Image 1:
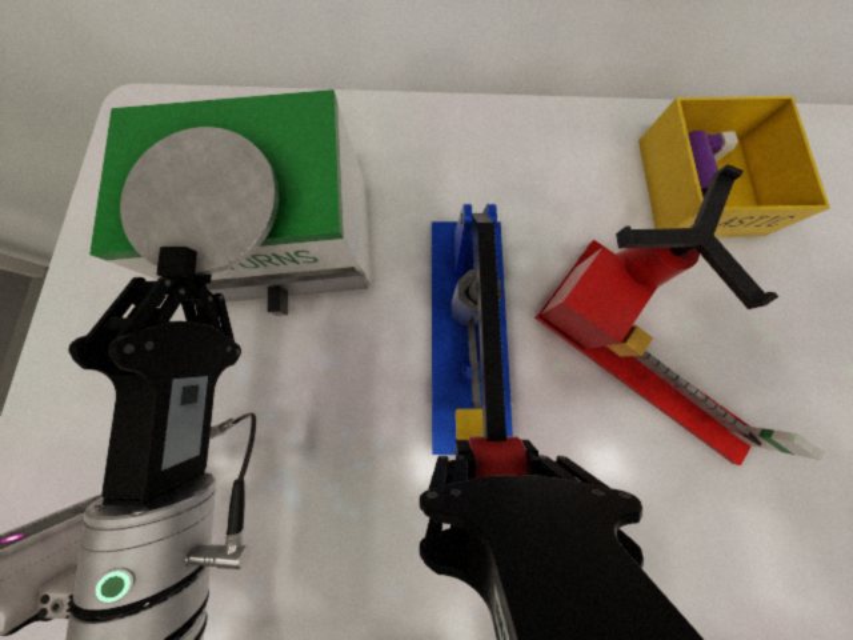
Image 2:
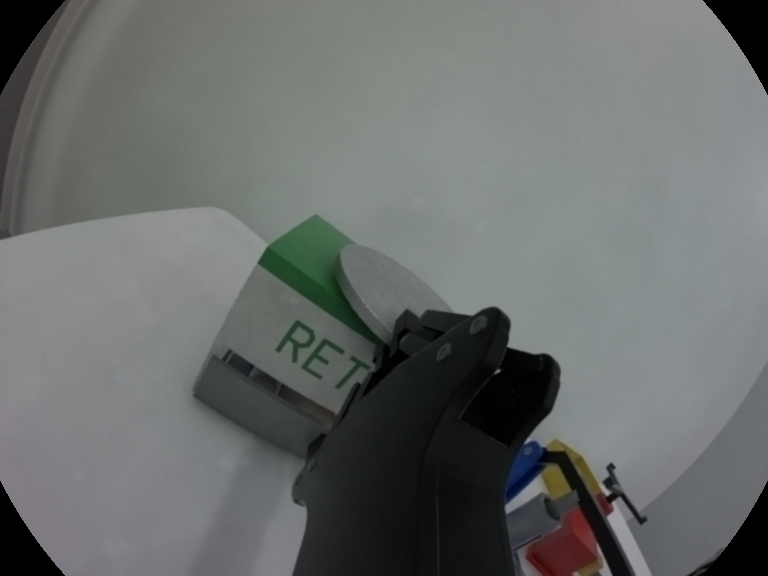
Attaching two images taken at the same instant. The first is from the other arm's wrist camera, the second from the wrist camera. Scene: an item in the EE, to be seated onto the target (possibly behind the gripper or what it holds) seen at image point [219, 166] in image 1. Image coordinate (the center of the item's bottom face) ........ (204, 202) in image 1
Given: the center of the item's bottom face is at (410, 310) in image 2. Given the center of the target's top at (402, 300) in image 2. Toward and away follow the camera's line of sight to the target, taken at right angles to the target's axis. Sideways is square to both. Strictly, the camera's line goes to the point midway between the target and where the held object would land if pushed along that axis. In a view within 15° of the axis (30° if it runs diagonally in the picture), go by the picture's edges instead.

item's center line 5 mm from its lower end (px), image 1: (198, 198)
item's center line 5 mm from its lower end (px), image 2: (416, 304)
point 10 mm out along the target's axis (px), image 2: (411, 289)
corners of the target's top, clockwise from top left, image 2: (266, 245), (315, 213), (463, 324), (512, 411)
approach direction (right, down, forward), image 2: [-0.62, 0.74, 0.26]
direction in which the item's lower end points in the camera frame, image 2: [-0.61, 0.72, 0.33]
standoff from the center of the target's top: 6.8 mm
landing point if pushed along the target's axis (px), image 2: (403, 319)
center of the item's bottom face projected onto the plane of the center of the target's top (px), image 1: (211, 207)
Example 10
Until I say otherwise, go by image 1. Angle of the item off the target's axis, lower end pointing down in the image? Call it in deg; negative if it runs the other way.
-3.7
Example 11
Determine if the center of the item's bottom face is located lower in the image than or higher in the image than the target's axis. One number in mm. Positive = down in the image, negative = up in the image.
25.6
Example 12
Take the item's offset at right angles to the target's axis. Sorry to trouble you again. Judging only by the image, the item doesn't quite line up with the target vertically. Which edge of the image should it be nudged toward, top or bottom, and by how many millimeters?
Top, 25.6 mm
